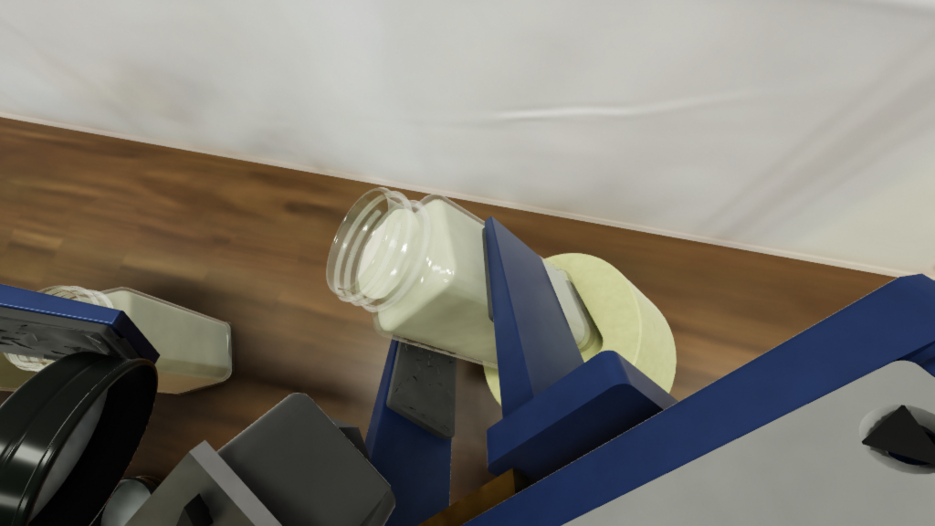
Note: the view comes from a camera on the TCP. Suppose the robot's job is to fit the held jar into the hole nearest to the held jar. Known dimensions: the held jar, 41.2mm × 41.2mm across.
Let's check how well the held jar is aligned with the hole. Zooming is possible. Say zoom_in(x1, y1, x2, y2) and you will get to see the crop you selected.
zoom_in(320, 146, 700, 526)
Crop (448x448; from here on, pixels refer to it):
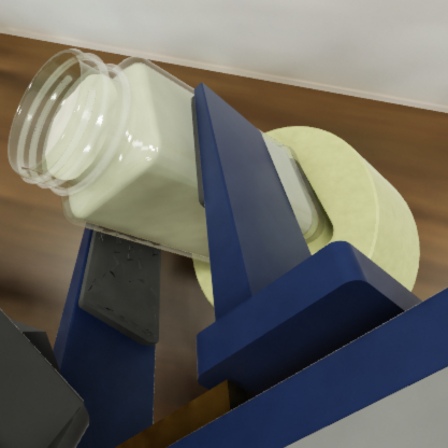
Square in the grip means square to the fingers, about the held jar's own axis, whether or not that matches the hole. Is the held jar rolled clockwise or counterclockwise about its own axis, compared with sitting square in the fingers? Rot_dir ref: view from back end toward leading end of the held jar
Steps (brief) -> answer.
Across its leading end, its midline runs from [226, 233] to [308, 182]
Square in the fingers, that would run from [227, 238] to [306, 177]
So it's rolled about 7° clockwise
Final answer: clockwise
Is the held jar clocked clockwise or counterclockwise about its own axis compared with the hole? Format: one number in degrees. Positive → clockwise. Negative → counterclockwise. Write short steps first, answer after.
Across its leading end, its midline runs from [226, 233] to [308, 182]
Matched to the hole, that would run from [227, 237] to [306, 178]
So it's rolled about 5° clockwise
Final answer: 5
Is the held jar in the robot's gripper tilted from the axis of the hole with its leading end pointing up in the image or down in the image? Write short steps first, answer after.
Leading end at [265, 209]
50 mm back along its center line: [176, 169]
If it were straight, that would be at [181, 158]
The difference has a component of 11.5 px down in the image
At about 3.08 px/mm, that's 11.5 / 3.08 = 3.7 mm
Its back end leans asin(3.7 / 50) = 4° that way, so its leading end points up in the image
Final answer: up
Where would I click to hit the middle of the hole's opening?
[271, 220]
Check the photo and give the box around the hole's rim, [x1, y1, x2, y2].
[217, 152, 339, 293]
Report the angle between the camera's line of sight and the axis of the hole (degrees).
37
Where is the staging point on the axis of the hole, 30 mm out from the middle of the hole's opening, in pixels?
[226, 194]
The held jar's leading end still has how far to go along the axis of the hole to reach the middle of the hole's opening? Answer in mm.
6.9 mm
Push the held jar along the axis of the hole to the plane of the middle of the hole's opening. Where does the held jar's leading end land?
[274, 215]
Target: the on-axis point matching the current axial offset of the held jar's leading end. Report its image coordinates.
[261, 214]
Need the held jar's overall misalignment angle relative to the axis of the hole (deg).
4
